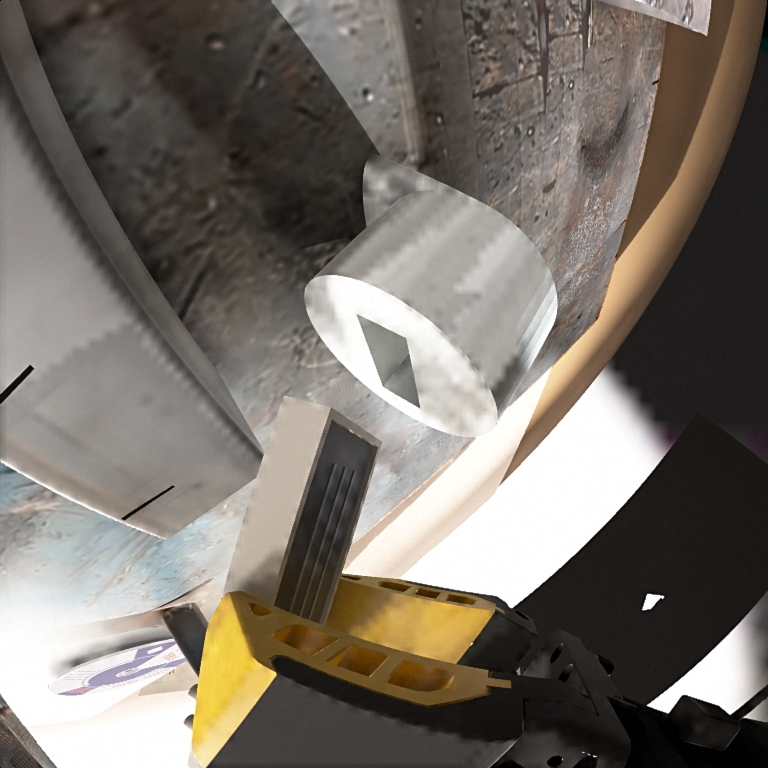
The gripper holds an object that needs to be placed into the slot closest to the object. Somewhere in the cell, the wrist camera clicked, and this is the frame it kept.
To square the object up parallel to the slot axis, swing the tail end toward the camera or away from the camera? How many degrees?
Toward, 1 degree
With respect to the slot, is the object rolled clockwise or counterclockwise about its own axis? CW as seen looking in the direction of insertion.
Counterclockwise
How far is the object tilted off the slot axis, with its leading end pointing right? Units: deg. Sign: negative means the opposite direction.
-20
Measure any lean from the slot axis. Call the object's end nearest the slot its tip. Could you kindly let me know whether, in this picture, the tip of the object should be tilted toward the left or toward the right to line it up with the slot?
The tip should be tilted toward the right.
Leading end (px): (339, 422)
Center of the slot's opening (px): (392, 367)
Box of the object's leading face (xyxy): [284, 395, 382, 441]
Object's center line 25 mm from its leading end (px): (313, 504)
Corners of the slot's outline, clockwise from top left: (355, 313), (406, 337), (420, 409), (382, 387)
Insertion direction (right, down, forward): [0.59, -0.75, 0.30]
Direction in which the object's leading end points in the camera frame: [0.29, -0.92, 0.26]
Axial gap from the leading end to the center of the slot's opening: 24 mm
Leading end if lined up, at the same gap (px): (345, 427)
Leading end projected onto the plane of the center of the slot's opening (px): (387, 361)
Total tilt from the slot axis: 20 degrees
